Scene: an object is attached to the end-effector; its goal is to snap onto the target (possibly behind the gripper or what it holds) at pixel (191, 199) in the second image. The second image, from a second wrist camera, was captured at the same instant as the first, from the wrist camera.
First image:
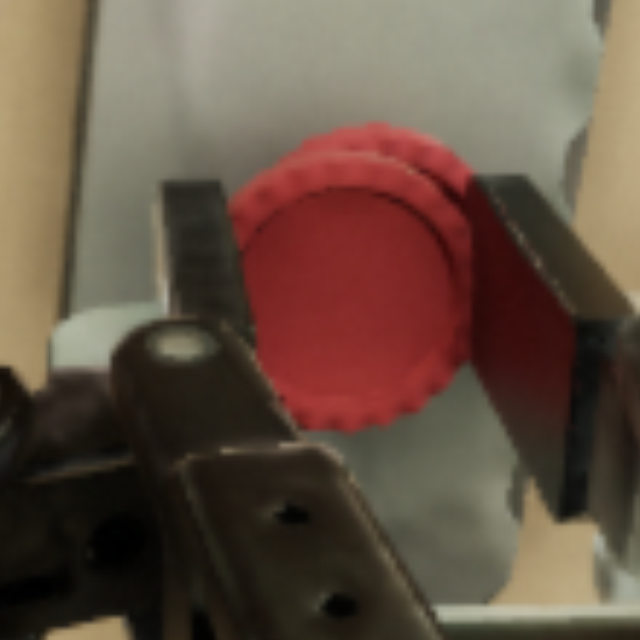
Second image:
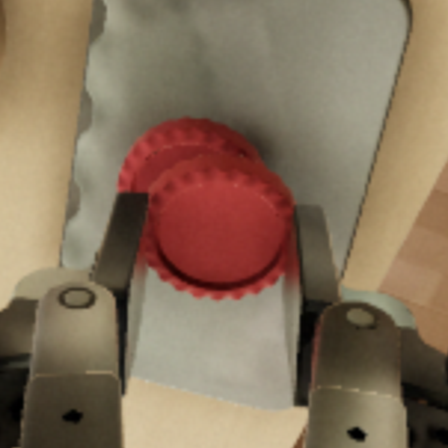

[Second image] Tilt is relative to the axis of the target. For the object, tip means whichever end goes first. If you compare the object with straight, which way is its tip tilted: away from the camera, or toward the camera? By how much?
Toward the camera, 4 degrees
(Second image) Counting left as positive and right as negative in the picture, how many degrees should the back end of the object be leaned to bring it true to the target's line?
5°
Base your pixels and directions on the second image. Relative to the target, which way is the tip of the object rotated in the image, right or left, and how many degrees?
Left, 5 degrees
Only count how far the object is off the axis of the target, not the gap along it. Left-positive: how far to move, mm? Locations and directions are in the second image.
6.7 mm
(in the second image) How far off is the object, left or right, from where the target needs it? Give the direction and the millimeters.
6.7 mm right
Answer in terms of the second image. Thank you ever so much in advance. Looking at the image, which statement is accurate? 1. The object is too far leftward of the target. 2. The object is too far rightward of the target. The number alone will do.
2
